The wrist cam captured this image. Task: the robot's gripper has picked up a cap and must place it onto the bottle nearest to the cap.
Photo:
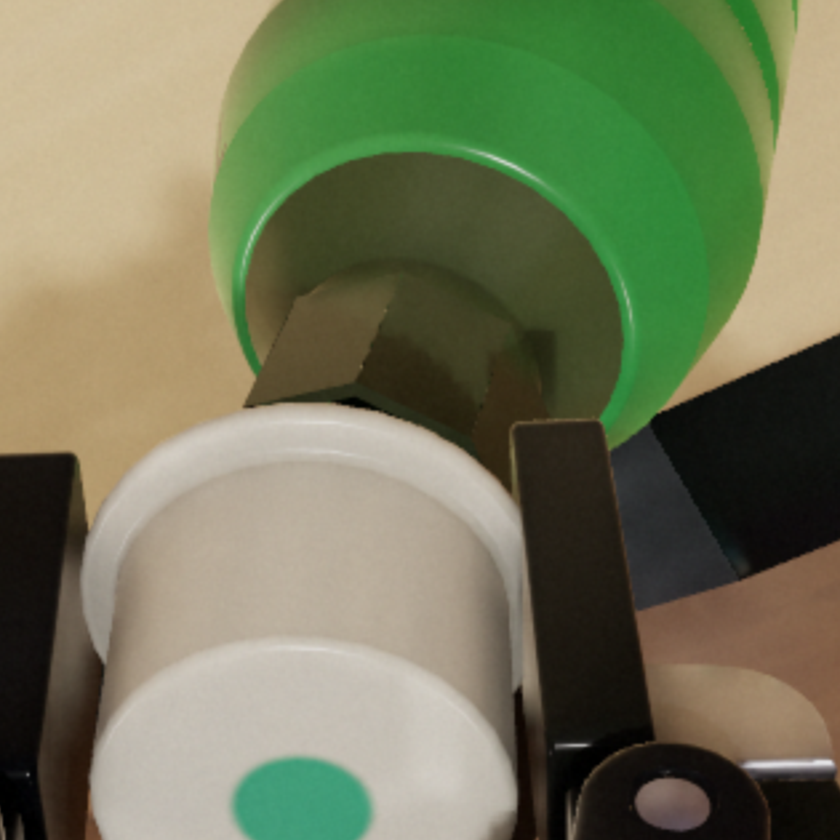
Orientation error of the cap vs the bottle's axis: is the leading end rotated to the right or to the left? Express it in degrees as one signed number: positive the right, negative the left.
-12.1
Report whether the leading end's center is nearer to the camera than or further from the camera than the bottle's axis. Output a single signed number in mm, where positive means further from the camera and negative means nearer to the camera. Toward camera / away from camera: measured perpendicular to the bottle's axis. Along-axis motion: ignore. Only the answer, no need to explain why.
-16.6
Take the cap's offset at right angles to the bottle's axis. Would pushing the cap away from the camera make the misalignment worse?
No
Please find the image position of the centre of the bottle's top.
(356, 518)
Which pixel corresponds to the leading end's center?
(313, 586)
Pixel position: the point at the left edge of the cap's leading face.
(86, 527)
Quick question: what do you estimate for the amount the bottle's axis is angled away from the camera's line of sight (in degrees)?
38.2
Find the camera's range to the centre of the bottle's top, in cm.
23.4 cm
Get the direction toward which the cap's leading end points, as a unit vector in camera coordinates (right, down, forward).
[0.07, -0.52, 0.85]
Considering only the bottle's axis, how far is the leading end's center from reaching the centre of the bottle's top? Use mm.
31.0 mm
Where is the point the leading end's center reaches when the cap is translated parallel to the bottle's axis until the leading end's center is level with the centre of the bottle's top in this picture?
(398, 373)
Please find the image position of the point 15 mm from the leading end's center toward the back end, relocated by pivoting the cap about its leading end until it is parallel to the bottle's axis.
(262, 711)
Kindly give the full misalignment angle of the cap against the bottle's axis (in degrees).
12.1
